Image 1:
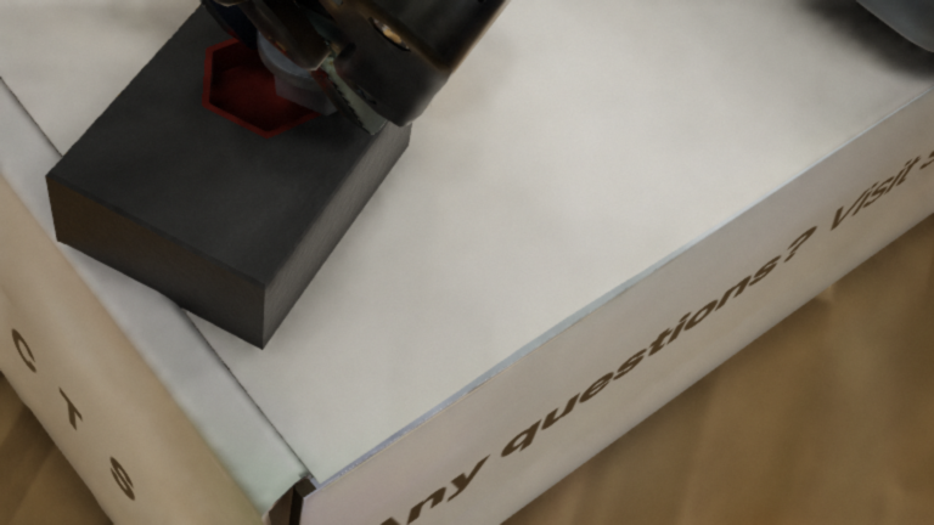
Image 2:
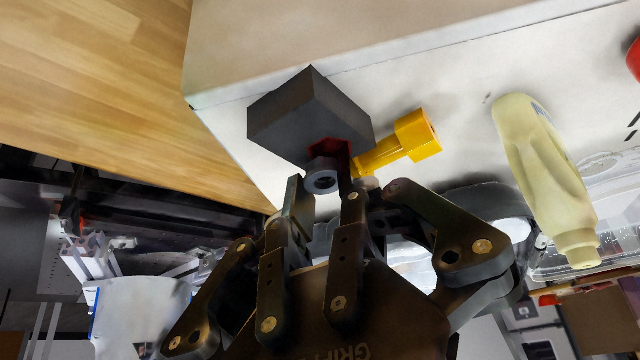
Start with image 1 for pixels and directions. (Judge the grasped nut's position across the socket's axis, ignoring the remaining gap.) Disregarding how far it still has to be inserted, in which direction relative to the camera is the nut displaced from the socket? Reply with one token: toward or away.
toward
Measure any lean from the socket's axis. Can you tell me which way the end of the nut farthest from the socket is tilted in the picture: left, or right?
Left
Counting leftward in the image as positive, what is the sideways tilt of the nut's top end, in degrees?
7°
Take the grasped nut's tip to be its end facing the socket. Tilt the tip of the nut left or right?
Left
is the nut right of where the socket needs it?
yes
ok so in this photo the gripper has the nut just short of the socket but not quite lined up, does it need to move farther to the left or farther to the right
farther to the left
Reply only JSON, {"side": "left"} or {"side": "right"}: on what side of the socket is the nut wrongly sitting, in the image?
{"side": "right"}
